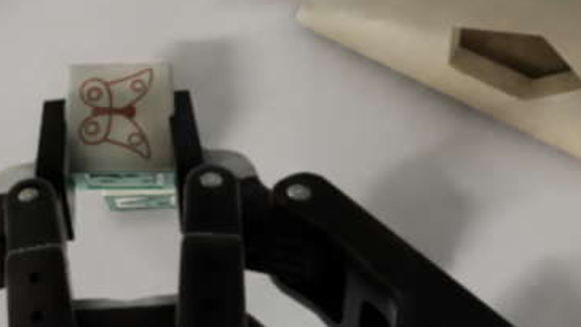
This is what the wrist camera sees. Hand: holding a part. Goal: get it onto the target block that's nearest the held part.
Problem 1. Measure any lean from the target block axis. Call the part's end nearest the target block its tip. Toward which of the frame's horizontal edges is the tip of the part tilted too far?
Toward the top edge
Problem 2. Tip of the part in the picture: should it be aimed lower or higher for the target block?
lower
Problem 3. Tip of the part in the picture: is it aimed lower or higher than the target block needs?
higher
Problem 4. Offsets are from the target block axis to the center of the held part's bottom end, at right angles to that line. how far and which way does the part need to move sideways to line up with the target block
4 mm right
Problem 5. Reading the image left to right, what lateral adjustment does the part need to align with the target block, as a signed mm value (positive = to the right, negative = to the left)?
+4 mm
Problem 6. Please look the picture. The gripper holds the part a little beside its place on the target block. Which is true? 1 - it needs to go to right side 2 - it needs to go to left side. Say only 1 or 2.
1
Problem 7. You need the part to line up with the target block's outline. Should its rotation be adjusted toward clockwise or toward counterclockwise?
It should be adjusted toward counterclockwise.
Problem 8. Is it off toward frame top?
No
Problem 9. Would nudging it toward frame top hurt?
No
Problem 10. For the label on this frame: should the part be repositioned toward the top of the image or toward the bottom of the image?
Top
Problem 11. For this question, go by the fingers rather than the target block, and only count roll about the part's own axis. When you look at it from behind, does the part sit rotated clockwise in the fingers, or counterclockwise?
clockwise
